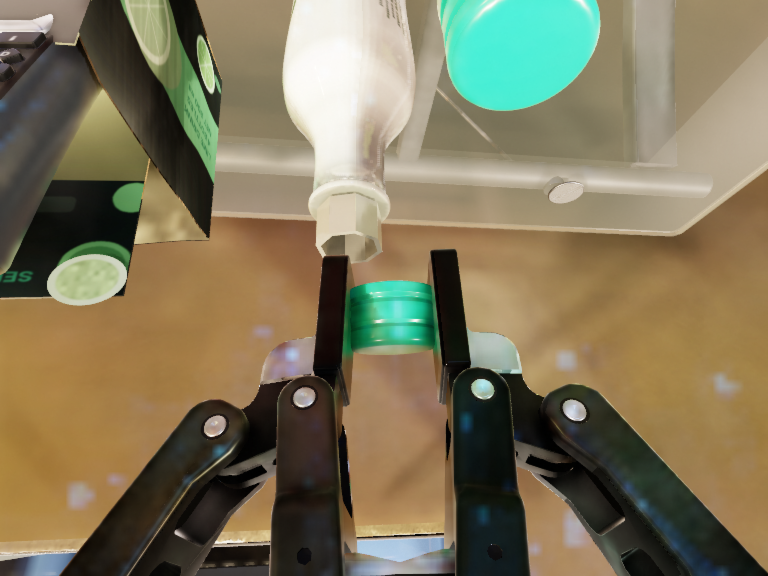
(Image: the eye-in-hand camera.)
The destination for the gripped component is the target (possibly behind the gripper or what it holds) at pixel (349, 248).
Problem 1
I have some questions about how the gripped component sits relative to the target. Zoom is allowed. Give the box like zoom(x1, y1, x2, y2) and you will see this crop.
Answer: zoom(260, 170, 500, 410)
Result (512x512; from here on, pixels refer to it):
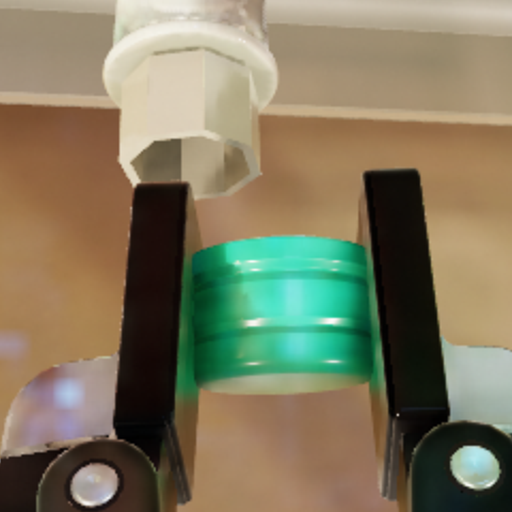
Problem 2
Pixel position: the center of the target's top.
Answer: (190, 167)
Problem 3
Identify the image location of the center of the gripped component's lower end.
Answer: (279, 260)
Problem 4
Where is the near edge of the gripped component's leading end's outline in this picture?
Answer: (283, 234)
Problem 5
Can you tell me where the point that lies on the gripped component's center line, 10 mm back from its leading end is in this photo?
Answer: (282, 333)
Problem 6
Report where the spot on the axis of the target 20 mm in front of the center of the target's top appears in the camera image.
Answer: (190, 296)
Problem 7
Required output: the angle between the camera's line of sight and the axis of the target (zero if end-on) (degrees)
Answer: 60
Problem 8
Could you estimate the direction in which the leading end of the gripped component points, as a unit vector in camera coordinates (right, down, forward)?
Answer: [-0.04, -0.97, 0.26]
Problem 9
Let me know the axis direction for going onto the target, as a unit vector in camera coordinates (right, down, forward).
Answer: [-0.03, -0.90, 0.43]
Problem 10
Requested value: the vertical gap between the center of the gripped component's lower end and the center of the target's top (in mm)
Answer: 16
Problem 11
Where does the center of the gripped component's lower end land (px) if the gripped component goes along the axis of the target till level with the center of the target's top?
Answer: (274, 158)
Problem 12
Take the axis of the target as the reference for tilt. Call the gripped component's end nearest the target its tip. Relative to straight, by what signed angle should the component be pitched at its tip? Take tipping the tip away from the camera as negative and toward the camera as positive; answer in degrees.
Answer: -10°
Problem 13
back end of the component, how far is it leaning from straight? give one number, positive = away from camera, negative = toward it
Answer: +10°
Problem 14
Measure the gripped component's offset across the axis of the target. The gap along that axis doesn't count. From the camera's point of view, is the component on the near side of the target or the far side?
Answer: The near side.
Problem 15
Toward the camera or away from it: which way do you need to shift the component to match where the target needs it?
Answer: Away
